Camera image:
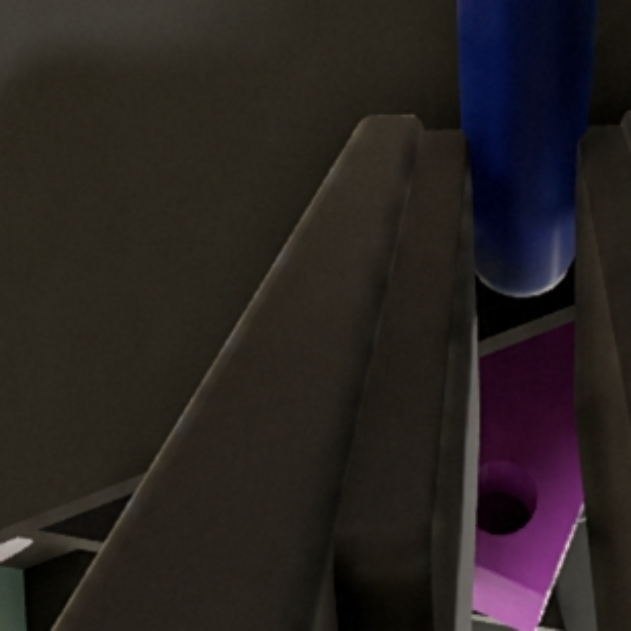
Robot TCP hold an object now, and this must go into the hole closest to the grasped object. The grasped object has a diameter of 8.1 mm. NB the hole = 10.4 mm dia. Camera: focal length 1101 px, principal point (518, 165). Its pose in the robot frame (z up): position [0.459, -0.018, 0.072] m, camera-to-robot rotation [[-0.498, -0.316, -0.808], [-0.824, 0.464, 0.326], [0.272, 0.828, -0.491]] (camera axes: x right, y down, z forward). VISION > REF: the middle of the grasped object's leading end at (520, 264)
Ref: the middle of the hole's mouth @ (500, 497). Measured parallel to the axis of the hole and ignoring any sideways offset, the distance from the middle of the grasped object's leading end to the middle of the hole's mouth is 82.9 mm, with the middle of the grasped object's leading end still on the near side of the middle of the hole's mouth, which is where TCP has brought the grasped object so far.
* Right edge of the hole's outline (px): (537, 497)
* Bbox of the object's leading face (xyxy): [470, 225, 570, 306]
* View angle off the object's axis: 36 degrees
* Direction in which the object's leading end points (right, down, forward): [-0.02, 0.66, 0.75]
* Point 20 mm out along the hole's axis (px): (504, 455)
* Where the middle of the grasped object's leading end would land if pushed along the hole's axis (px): (496, 527)
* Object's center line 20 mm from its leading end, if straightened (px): (533, 116)
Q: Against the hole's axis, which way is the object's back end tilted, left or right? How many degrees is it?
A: Left, 1 degree
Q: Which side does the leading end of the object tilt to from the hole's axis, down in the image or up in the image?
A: Down
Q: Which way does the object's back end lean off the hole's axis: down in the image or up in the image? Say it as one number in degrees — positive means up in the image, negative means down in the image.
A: +10
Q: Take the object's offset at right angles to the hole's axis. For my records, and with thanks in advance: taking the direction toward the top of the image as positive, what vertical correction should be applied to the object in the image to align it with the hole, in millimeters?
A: +4.2 mm
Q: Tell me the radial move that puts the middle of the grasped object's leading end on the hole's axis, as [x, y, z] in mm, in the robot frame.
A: [-0.9, -1.4, -3.9]
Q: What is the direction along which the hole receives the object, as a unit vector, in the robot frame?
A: [-0.83, 0.55, 0.00]
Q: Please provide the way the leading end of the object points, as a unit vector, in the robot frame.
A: [-0.81, 0.56, 0.17]
